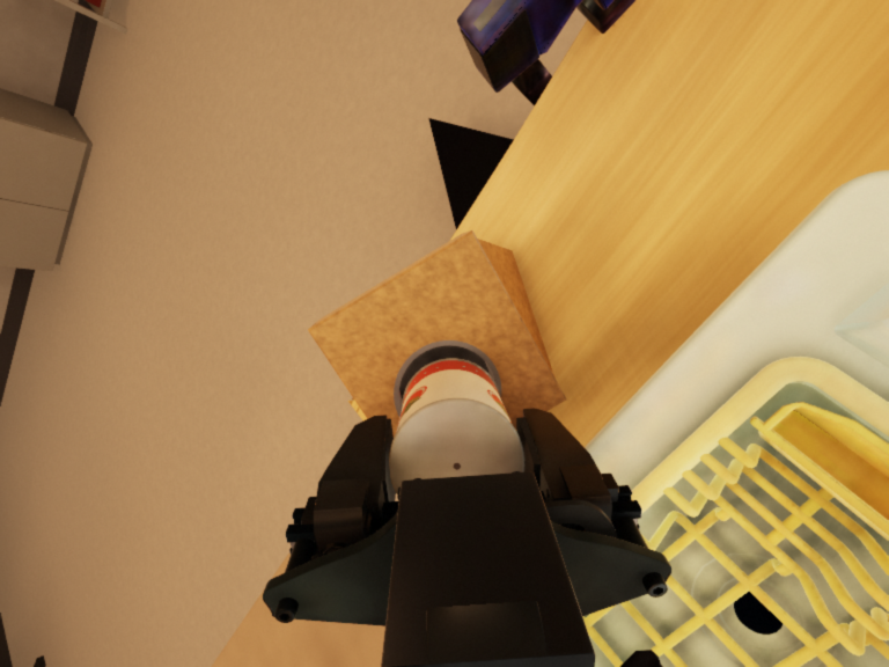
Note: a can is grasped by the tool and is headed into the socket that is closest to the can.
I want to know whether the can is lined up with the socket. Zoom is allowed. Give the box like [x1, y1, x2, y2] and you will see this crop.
[350, 300, 550, 500]
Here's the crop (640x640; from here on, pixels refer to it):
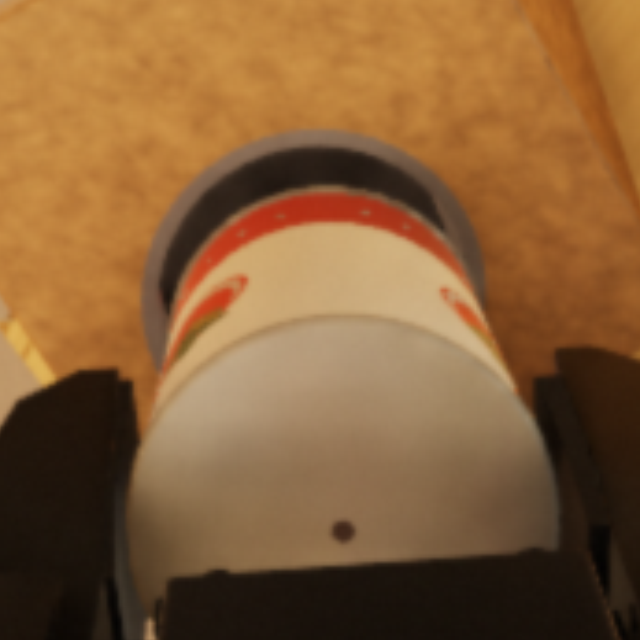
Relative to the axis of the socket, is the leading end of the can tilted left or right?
Right
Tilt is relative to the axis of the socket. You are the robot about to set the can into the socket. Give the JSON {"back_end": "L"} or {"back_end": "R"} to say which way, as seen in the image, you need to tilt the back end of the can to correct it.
{"back_end": "R"}
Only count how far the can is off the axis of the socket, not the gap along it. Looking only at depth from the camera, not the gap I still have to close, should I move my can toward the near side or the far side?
Toward the near side.
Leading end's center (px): (327, 340)
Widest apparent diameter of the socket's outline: 313 px
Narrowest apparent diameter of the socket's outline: 297 px
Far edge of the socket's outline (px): (360, 438)
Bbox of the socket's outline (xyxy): [158, 146, 469, 446]
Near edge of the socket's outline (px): (268, 154)
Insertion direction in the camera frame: [-0.09, -0.18, 0.98]
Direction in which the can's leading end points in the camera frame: [-0.01, -0.18, 0.98]
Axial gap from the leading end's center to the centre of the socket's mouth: 9.9 mm
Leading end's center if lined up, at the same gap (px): (322, 320)
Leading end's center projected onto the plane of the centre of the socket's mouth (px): (320, 318)
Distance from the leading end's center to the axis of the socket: 3.2 mm
